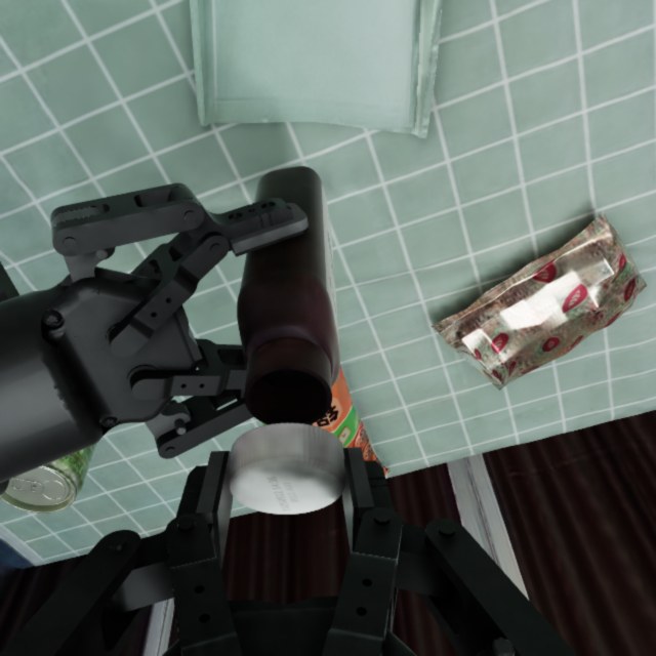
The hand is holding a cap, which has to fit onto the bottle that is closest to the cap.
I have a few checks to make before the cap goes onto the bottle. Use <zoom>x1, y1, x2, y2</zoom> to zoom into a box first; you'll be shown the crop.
<zoom>140, 280, 380, 520</zoom>
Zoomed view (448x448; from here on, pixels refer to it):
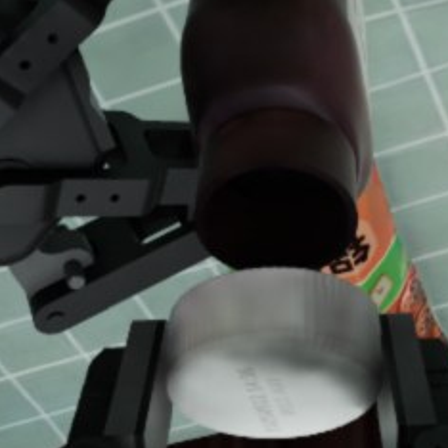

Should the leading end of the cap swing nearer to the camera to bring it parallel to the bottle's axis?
No

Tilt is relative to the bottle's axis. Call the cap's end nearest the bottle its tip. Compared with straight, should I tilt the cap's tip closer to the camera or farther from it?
Farther from the camera.

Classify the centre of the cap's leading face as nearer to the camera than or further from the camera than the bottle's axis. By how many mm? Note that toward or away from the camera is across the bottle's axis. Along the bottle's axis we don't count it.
5.2 mm further

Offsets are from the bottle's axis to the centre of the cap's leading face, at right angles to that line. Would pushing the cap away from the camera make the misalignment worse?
Yes

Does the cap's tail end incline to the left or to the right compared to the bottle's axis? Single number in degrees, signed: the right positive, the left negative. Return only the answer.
+1
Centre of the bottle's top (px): [276, 222]
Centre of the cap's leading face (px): [275, 320]
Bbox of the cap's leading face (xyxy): [169, 265, 380, 368]
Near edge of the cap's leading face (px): [277, 265]
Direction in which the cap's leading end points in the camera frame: [-0.04, -0.76, 0.65]
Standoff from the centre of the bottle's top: 22.3 mm
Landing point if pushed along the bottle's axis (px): [277, 239]
